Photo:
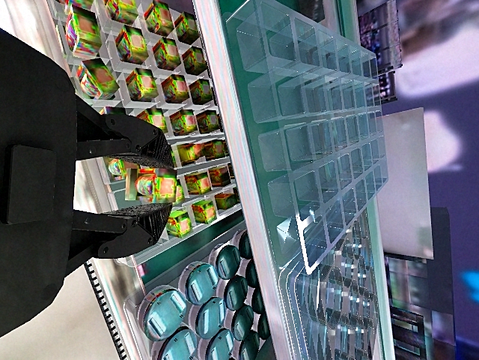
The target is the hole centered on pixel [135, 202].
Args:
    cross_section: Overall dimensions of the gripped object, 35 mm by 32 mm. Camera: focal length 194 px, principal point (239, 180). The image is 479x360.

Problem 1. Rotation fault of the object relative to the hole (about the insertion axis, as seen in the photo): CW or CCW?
CW
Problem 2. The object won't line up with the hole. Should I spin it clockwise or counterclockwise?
Spin it 16° counterclockwise.
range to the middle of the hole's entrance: 27.8 cm
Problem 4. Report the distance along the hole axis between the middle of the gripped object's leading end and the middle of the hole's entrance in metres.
Can't tell exactly at this size: roughly 0.021 to 0.050 m. A closer look would help.
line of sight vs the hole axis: 20°
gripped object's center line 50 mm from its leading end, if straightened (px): (162, 181)
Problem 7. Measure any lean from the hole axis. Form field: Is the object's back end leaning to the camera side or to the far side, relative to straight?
The back end leans 5° to the far side.
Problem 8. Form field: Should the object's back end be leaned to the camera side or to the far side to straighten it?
The back end should be leaned 5° to the camera side.
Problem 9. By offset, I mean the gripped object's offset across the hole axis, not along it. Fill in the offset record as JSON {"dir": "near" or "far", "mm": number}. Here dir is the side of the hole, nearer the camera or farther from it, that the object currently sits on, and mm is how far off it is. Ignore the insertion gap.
{"dir": "near", "mm": 8}
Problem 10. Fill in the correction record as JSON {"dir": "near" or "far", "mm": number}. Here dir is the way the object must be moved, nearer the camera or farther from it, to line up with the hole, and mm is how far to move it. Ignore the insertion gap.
{"dir": "far", "mm": 8}
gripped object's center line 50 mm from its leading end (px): (166, 185)
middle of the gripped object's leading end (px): (140, 184)
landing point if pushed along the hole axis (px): (128, 185)
